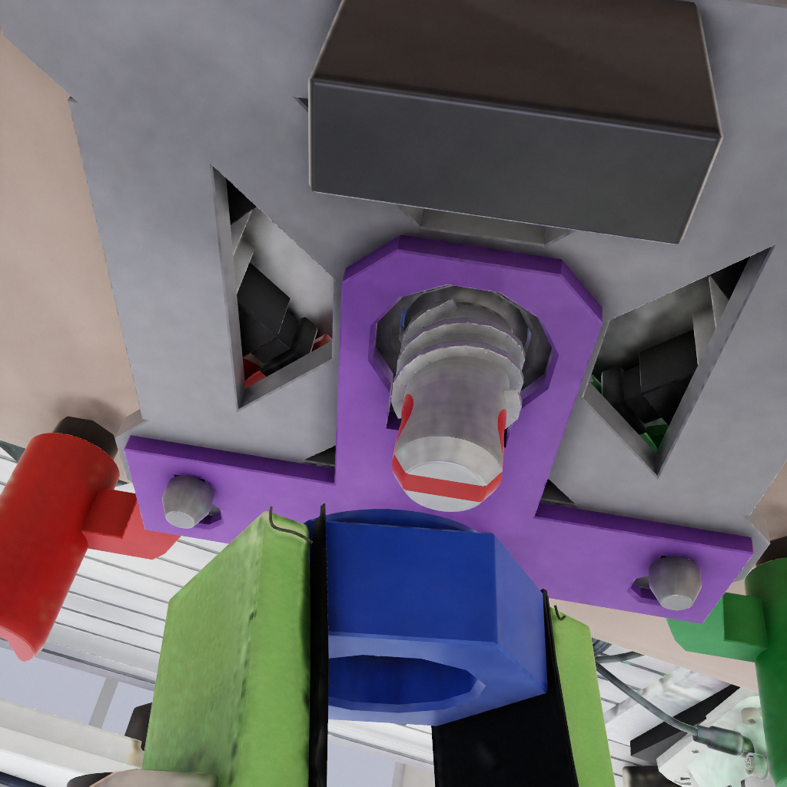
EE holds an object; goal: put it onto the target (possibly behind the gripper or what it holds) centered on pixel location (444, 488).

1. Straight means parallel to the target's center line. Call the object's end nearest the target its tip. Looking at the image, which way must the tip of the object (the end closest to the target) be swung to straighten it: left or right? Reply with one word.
right
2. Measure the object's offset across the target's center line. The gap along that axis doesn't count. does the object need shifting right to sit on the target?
yes
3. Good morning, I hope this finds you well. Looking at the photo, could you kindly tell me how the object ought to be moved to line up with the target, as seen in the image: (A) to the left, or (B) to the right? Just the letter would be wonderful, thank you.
B
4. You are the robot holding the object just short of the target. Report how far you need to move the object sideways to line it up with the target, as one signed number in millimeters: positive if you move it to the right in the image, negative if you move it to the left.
+5.9 mm
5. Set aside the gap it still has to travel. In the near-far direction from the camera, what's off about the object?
It's too near the camera.
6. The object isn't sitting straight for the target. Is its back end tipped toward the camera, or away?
Away
